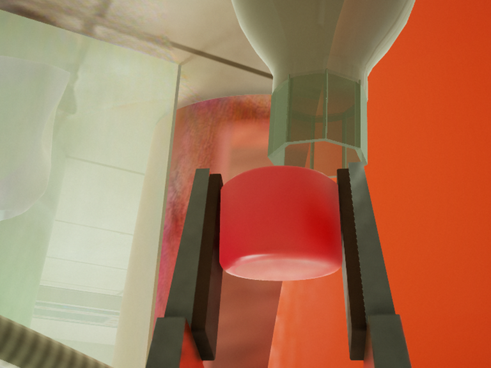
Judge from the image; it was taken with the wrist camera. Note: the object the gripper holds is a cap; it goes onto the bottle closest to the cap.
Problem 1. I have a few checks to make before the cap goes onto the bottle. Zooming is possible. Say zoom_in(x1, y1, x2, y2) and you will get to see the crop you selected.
zoom_in(130, 70, 390, 330)
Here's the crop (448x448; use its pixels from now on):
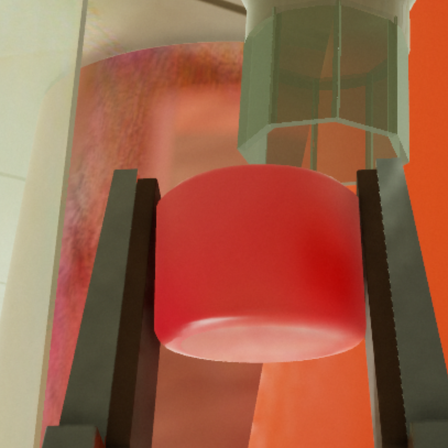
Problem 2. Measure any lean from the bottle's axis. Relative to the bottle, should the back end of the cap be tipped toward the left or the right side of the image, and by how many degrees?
Toward the left side, 4 degrees
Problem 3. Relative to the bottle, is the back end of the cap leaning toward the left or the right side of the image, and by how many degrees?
Toward the right side, 4 degrees
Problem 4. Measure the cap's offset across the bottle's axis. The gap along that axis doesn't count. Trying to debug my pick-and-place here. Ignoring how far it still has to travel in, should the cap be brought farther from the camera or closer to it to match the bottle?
Closer
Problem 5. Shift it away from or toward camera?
Toward
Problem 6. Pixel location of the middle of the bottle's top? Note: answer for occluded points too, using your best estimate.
(323, 155)
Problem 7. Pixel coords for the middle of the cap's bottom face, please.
(258, 199)
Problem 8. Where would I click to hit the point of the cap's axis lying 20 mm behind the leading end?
(260, 326)
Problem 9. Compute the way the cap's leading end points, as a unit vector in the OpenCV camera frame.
[0.01, -0.93, 0.37]
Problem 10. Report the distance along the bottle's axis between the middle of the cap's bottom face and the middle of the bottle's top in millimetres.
6 mm
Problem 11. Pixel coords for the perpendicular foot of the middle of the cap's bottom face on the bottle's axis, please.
(322, 190)
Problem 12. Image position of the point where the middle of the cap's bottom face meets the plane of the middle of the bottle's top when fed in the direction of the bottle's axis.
(259, 166)
